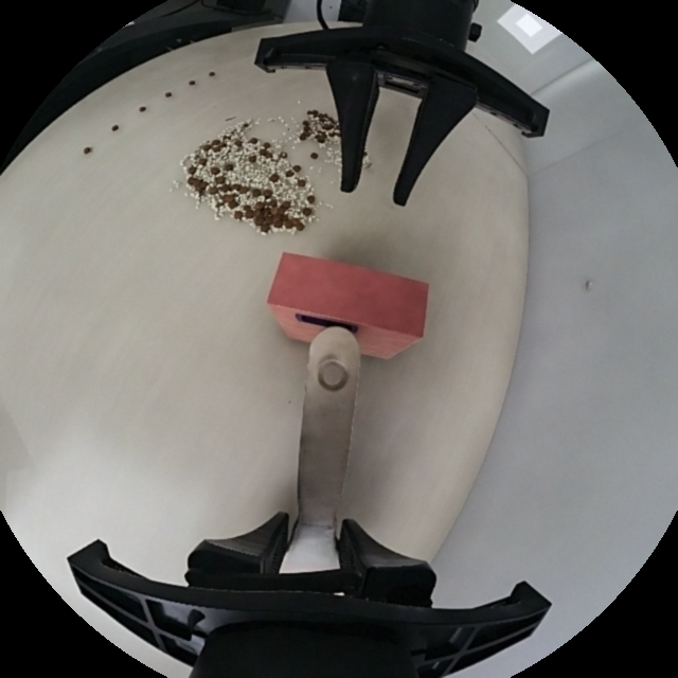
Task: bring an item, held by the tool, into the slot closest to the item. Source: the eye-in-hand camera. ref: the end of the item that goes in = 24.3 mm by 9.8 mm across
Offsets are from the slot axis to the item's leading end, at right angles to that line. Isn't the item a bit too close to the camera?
Yes
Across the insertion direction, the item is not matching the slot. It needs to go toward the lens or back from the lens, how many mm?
Back from the lens, 8.4 mm.
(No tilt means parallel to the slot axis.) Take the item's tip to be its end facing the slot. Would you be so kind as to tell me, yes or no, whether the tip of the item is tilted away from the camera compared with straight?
No
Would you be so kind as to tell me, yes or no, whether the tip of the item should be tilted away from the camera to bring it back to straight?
Yes
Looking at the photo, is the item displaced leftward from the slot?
No
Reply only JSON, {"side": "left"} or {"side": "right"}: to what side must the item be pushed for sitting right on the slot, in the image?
{"side": "left"}
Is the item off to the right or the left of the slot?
It's off to the right.
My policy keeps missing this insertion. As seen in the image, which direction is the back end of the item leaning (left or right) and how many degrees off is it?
Right, 6 degrees
